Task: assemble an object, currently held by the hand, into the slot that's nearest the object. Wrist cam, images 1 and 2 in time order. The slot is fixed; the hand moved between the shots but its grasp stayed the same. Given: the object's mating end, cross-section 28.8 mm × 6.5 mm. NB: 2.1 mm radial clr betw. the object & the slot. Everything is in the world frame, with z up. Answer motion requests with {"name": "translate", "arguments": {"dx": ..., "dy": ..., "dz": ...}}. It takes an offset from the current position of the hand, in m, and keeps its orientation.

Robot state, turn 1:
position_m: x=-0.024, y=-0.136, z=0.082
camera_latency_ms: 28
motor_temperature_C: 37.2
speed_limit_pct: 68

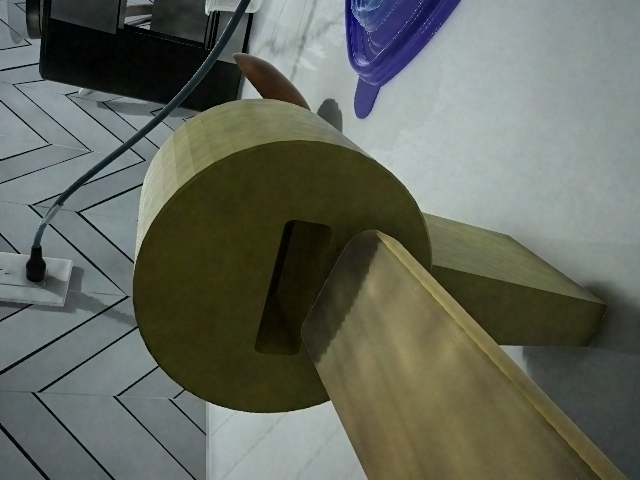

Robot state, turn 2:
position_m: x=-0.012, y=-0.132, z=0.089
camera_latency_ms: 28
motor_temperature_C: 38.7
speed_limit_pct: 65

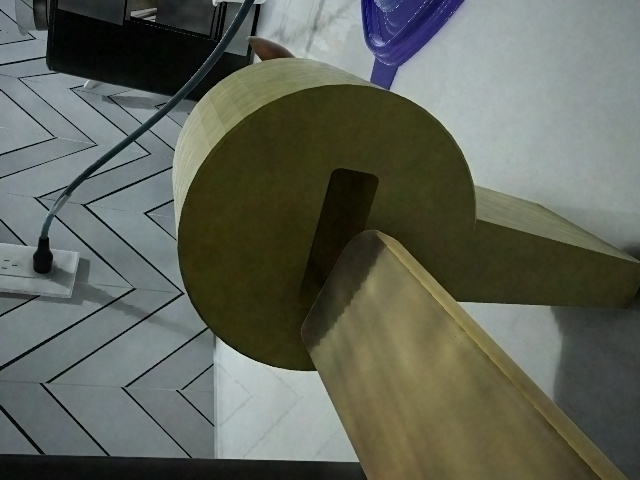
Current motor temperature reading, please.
38.7 C
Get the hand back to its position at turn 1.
{"name": "translate", "arguments": {"dx": -0.012, "dy": -0.004, "dz": -0.007}}
